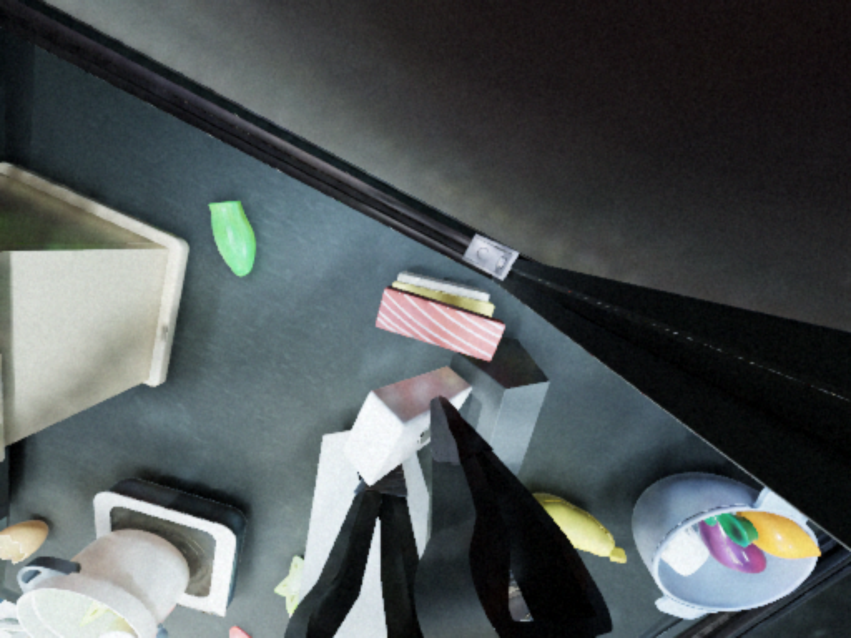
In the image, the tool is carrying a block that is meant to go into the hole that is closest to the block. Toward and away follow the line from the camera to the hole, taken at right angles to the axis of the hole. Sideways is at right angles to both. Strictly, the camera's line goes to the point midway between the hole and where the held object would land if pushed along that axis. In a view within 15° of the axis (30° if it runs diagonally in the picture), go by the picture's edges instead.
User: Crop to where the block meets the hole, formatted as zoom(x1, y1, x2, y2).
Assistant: zoom(280, 270, 500, 490)
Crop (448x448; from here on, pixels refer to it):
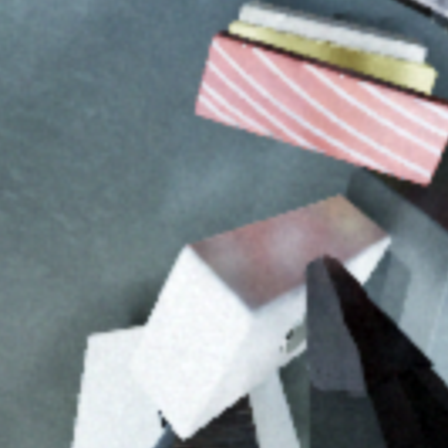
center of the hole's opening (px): (376, 300)
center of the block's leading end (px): (339, 258)
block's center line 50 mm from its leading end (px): (242, 311)
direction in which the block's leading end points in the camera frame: [0.54, -0.01, 0.84]
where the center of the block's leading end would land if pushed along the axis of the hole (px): (365, 254)
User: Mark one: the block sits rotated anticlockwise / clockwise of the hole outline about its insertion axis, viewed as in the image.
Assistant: clockwise
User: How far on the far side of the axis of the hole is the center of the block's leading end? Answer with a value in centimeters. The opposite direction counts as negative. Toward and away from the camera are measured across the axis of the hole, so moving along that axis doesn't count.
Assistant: 0.05
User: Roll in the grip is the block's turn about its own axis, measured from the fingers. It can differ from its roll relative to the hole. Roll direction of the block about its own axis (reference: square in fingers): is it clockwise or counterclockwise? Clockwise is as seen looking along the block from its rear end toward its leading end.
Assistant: counterclockwise
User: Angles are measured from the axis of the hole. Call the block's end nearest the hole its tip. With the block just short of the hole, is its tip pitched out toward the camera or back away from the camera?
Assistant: Back away from the camera
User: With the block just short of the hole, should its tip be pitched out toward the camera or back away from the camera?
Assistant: Out toward the camera
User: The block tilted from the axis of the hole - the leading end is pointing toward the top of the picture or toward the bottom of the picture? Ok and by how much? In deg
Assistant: up, 11 degrees
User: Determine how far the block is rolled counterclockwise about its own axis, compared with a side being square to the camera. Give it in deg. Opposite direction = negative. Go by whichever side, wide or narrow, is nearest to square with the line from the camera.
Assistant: 26
